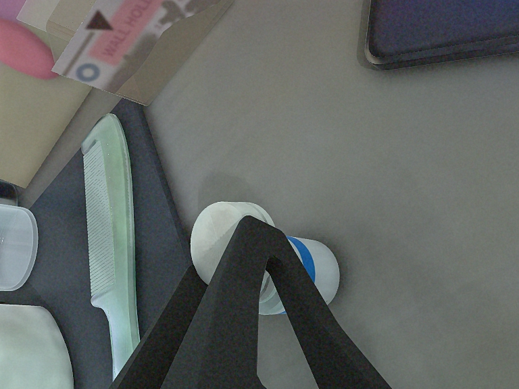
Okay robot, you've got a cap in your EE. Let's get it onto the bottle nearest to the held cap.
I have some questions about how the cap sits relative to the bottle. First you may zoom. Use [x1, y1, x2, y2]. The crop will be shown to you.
[180, 140, 370, 330]
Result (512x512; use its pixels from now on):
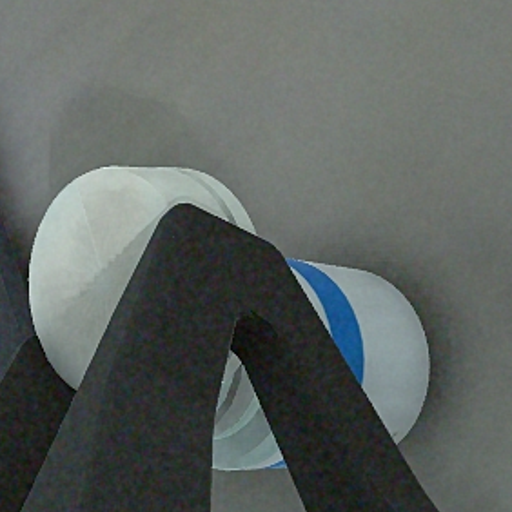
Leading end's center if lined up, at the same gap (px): [129, 353]
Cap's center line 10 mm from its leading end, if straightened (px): [117, 274]

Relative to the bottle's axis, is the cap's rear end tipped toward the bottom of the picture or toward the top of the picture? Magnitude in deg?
Down, 6 degrees
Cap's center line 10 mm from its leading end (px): [116, 283]
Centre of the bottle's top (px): [178, 356]

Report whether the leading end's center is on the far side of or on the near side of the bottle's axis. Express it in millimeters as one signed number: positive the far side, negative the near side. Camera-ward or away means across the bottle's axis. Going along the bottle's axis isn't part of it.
-6.6

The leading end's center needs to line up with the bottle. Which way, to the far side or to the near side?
Far side
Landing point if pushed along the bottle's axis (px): [224, 287]
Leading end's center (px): [175, 281]
